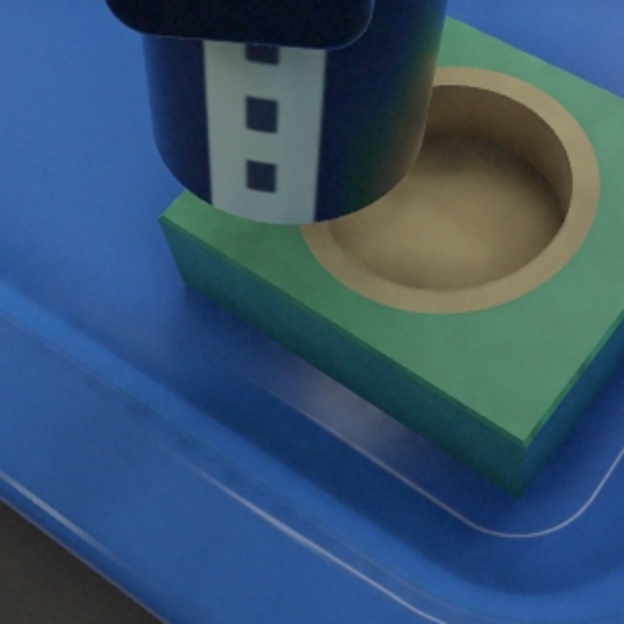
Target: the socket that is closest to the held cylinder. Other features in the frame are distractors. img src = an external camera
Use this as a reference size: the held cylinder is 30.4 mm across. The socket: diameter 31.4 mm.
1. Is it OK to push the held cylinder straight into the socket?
No. Tilt the held cylinder's rear end 9 degrees to the left, pivoting on its lower end. Move the held cylinder 17.3 mm to the right and 2.0 mm away from the viewer. Then slide it straight in.
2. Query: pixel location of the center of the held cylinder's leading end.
(287, 120)
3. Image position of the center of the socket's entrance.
(443, 182)
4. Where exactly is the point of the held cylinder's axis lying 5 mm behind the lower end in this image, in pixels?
(289, 89)
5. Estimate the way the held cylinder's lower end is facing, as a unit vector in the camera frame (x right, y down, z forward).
[-0.02, 0.51, 0.86]
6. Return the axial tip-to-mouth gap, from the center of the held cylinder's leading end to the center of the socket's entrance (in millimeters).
18.0 mm
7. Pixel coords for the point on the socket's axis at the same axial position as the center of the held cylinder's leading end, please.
(440, 85)
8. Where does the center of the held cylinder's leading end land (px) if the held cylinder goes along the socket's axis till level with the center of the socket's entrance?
(307, 213)
